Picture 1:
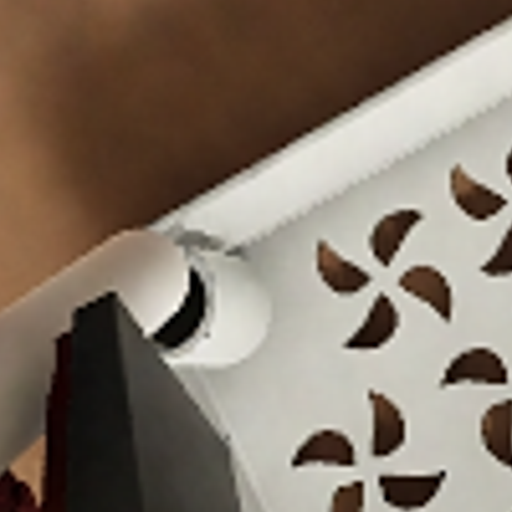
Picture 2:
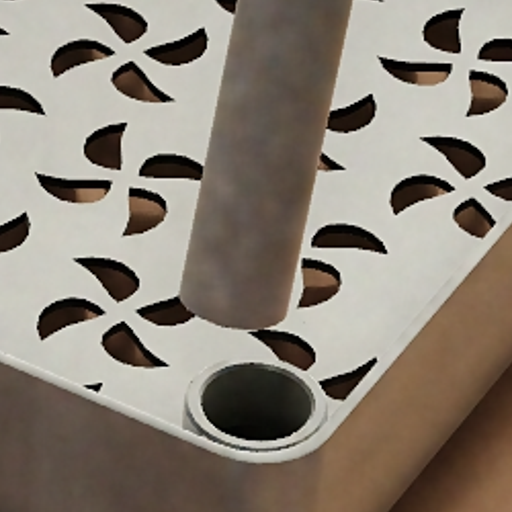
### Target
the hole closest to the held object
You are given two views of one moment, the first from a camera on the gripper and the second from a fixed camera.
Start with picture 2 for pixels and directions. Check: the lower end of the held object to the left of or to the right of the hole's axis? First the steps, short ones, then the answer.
Leading end at (232, 304), hole at (256, 402)
Gap along the axis ≈ 13.6 mm
Pushed straight in, it lands at (224, 397)
Its miss has a component of 32.1 px to the left
Scale that way ≈ 8.97 px/mm
Offset = 32.1 / 8.97 = 3.6 mm
Answer: left
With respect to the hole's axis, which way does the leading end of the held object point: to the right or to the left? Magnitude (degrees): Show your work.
Leading end at (232, 304)
20 mm back along its center line: (265, 143)
If it were straight, that would be at (244, 164)
The difference has a component of 18.9 px to the right
At about 9.27 px/mm, that's 18.9 / 9.27 = 2.0 mm
Its rear end leans asin(2.0 / 20) = 6° that way, so its leading end points to the left
Answer: left, 6°
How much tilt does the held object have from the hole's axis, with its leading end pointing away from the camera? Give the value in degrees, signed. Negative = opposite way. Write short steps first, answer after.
If it were straight, the held object would be seen about 49° from end-on
It's seen about 63° from end-on
Its rear end leans 63 - 49 = 14° further from the camera, so its leading end points nearer to the camera
Answer: -14
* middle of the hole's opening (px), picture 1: (160, 302)
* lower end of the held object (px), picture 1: (142, 275)
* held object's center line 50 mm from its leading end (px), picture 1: (37, 358)
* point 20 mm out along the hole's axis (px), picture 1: (105, 295)
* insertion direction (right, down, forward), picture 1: [0.27, 0.16, 0.95]
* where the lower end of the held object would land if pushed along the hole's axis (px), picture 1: (177, 281)
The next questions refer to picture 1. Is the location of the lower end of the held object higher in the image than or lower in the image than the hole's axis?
higher
